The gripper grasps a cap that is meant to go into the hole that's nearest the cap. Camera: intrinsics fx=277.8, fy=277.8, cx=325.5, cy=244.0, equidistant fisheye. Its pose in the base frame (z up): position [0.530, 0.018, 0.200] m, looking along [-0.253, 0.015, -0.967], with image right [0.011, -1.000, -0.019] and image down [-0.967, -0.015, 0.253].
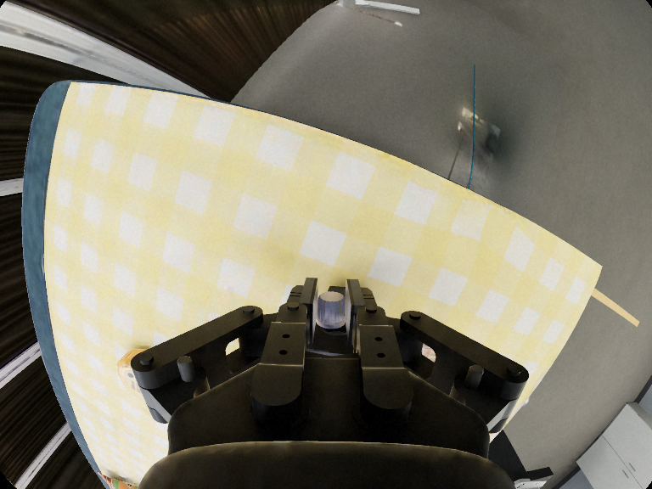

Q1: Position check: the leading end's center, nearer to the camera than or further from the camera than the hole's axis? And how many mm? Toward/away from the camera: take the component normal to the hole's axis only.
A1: further, 1.8 mm
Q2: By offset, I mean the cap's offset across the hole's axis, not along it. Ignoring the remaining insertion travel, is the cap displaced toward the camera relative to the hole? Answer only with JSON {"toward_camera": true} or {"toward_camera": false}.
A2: {"toward_camera": false}
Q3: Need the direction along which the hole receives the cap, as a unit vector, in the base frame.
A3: [-1.00, 0.00, 0.00]
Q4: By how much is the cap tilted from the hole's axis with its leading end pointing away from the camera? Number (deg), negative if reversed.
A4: 0
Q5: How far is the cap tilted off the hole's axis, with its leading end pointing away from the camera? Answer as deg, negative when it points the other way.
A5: 0
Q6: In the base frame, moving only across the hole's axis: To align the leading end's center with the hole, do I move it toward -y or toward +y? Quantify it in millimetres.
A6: -y, 3.9 mm
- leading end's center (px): (330, 321)
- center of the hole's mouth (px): (337, 325)
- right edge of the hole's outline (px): (352, 325)
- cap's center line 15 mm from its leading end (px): (331, 298)
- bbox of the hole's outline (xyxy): [321, 317, 352, 333]
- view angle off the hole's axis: 59 deg
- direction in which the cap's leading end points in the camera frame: [-0.03, 0.97, 0.25]
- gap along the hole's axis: 1.7 mm
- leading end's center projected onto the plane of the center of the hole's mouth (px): (330, 323)
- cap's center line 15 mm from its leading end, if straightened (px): (331, 298)
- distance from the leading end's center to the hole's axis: 4.3 mm
